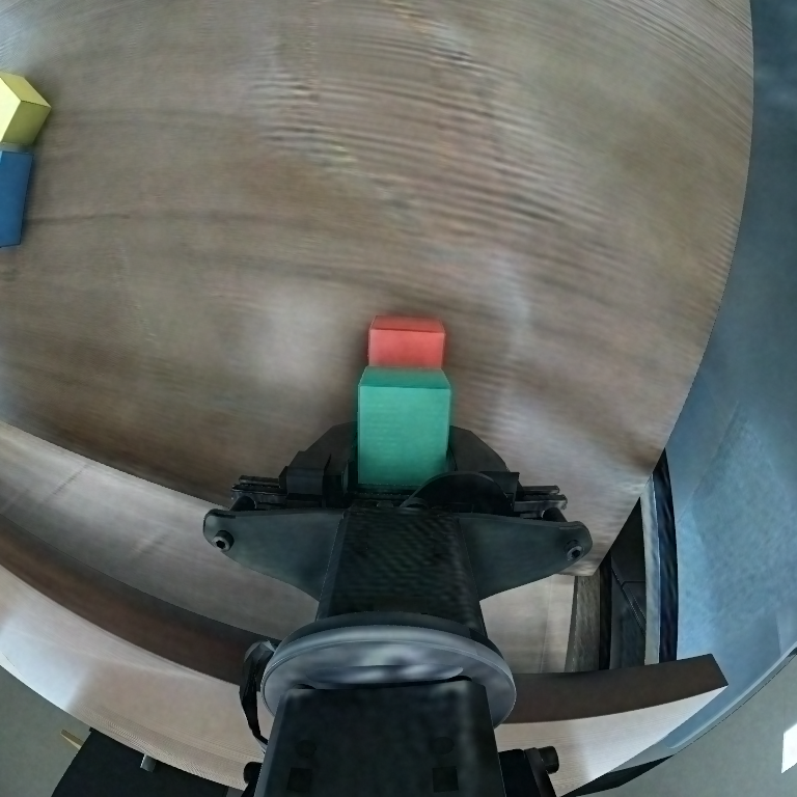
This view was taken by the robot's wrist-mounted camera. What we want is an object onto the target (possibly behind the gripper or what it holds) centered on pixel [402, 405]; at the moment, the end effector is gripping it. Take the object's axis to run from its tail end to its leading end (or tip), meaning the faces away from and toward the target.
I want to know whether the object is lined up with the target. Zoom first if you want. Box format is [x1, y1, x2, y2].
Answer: [250, 240, 570, 560]
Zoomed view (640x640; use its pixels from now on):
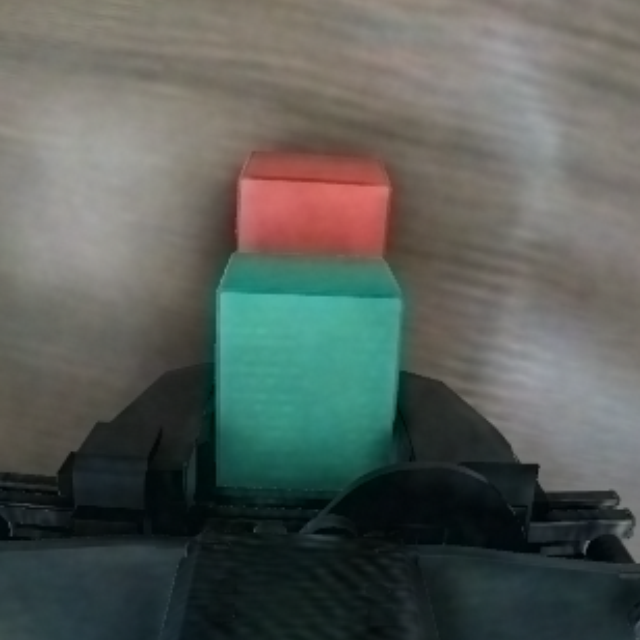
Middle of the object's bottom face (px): (302, 401)
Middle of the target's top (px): (304, 330)
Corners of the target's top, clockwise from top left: (236, 173), (394, 183), (364, 466), (227, 456)
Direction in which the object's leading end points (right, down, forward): [0.01, -0.29, 0.96]
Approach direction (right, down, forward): [0.03, -0.36, 0.93]
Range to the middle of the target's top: 15.7 cm
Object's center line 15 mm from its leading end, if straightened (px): (300, 438)
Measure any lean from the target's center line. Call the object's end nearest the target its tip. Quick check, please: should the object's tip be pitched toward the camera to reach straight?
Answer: Yes
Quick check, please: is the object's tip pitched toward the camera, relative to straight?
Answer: No
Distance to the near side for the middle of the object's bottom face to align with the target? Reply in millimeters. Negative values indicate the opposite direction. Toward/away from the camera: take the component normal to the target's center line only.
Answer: 13.2
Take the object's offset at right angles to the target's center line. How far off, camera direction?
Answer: 13.2 mm too far from the camera.
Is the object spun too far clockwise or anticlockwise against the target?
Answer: anticlockwise
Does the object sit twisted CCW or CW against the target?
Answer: It sits twisted 2° CCW.
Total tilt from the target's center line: 5°
